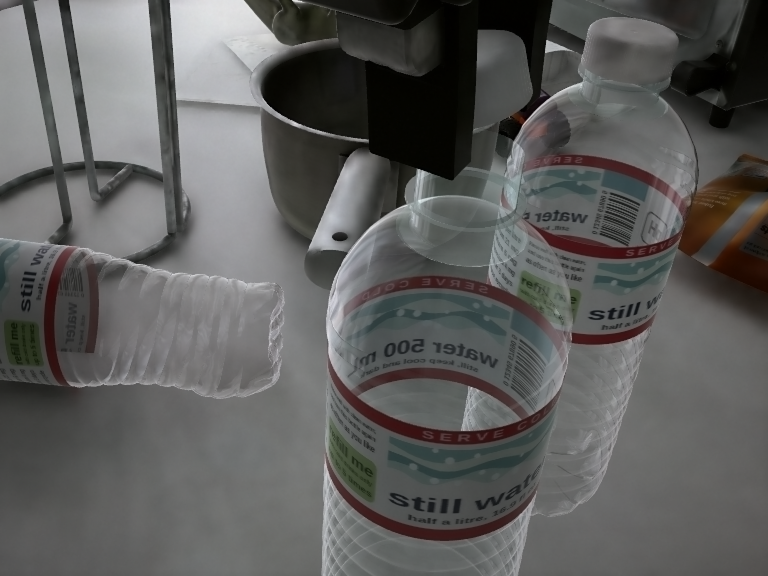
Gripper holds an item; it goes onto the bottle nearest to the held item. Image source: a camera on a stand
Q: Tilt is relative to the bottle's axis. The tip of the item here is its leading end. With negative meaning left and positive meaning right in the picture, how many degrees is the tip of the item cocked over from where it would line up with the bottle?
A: 17°
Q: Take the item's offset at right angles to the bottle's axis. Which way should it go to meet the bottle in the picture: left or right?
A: Right
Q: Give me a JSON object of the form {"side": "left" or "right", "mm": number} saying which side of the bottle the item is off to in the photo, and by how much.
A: {"side": "left", "mm": 2}
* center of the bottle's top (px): (466, 194)
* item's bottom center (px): (468, 102)
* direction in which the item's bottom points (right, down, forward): [0.23, 0.80, 0.56]
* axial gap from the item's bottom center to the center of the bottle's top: 23 mm
